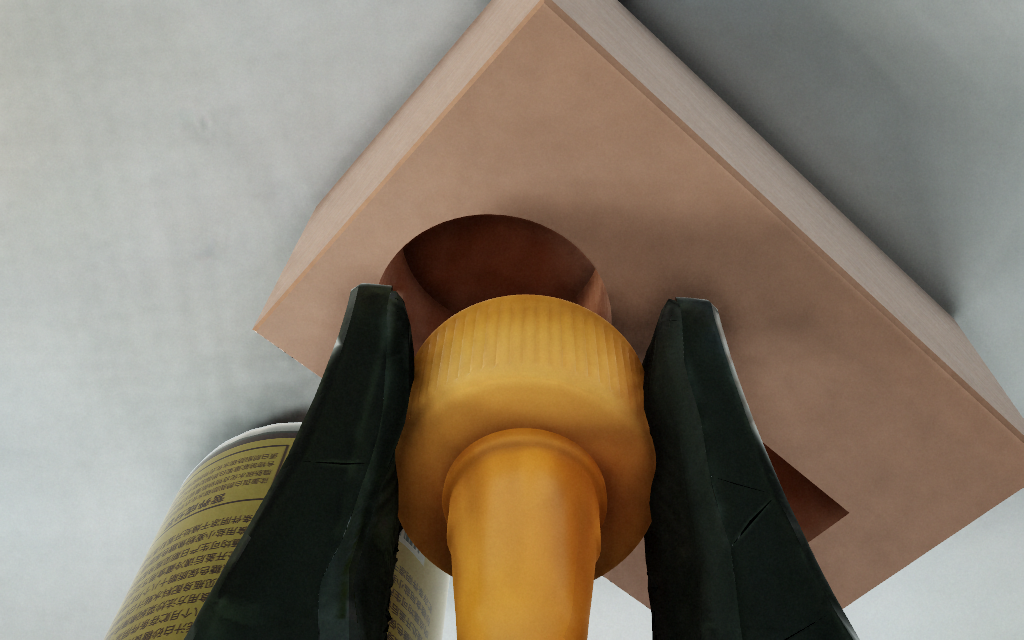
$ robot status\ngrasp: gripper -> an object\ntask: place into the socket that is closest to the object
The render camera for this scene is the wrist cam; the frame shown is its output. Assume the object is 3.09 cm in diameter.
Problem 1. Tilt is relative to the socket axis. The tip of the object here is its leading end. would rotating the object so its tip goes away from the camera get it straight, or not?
no
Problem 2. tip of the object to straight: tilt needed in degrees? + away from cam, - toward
-4°
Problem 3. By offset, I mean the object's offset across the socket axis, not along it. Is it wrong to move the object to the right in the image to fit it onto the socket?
Yes
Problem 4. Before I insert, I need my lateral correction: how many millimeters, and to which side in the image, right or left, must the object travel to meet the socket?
5.3 mm, left
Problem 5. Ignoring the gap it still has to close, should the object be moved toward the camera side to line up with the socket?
Yes
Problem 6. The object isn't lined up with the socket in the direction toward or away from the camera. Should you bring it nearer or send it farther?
Nearer
